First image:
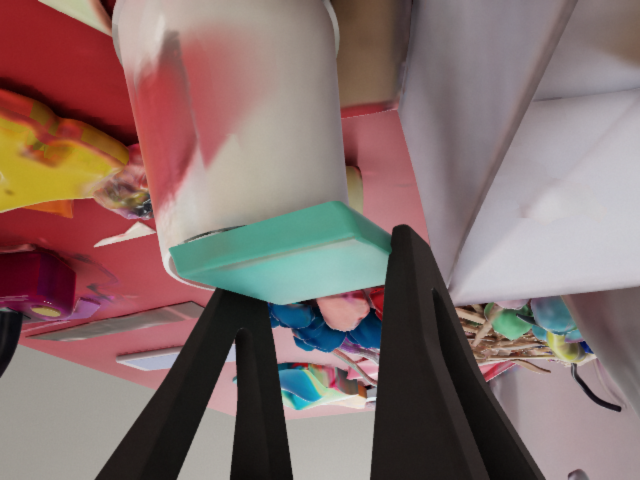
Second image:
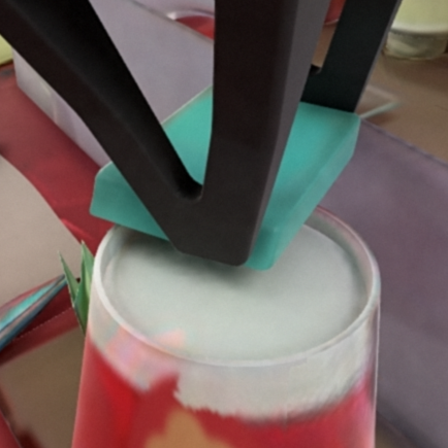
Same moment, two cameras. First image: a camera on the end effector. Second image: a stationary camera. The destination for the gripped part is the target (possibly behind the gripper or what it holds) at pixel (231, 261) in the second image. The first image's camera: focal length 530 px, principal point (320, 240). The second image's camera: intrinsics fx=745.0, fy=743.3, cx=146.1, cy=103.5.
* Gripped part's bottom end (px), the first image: (294, 246)
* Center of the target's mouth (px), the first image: (259, 263)
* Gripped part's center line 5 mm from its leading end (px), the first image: (295, 265)
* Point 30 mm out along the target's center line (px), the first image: (265, 371)
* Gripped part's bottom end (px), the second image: (226, 183)
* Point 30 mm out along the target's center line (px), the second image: (228, 120)
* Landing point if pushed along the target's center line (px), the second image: (227, 197)
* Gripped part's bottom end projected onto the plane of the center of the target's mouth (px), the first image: (293, 233)
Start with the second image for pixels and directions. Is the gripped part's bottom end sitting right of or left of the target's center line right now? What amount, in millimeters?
0.6 mm left
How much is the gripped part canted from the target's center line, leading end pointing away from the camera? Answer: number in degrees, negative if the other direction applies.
2
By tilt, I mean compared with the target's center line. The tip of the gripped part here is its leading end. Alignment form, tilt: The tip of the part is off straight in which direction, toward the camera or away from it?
The tip is off straight by 2° away from the camera.
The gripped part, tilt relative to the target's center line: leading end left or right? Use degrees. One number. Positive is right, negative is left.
1
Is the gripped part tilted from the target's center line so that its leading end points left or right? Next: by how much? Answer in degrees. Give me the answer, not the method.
1° right
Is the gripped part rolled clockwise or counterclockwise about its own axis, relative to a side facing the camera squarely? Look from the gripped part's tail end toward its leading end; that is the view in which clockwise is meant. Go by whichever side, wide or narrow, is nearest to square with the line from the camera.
Clockwise
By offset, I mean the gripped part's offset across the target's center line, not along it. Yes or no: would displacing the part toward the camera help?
Yes
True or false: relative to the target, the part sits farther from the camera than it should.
True
